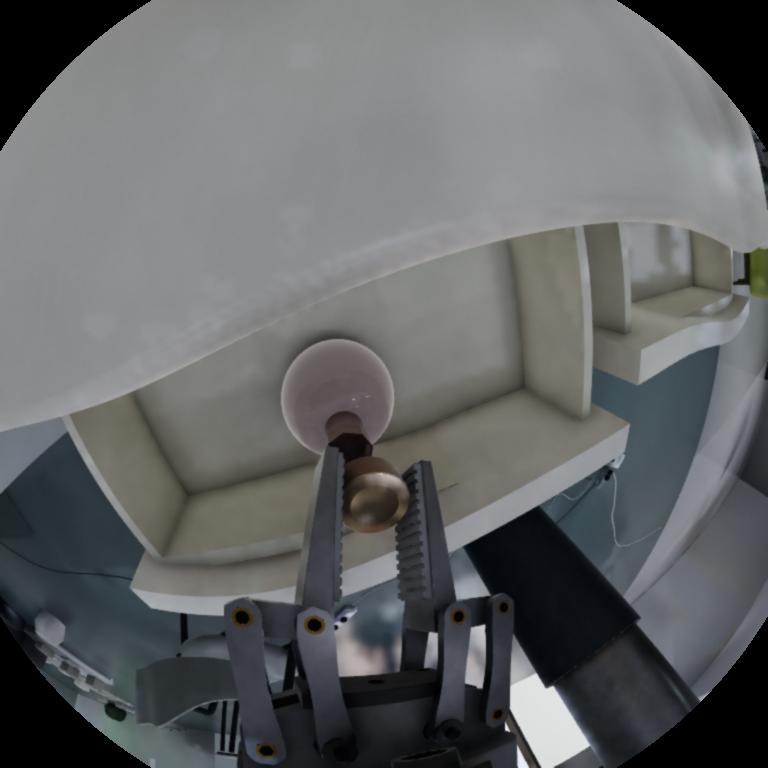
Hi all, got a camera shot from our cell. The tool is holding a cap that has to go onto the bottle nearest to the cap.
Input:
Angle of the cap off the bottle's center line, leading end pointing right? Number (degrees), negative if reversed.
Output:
-2

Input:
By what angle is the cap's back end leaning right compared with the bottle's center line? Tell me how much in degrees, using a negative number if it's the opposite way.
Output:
2

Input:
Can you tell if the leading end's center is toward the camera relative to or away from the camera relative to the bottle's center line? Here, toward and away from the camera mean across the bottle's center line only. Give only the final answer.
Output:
away
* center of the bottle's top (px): (349, 453)
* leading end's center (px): (366, 486)
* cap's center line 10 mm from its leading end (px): (371, 499)
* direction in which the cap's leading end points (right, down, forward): [-0.24, -0.23, 0.94]

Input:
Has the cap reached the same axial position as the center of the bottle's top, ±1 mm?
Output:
no
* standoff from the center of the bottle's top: 0.0268 m
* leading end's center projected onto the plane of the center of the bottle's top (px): (357, 453)
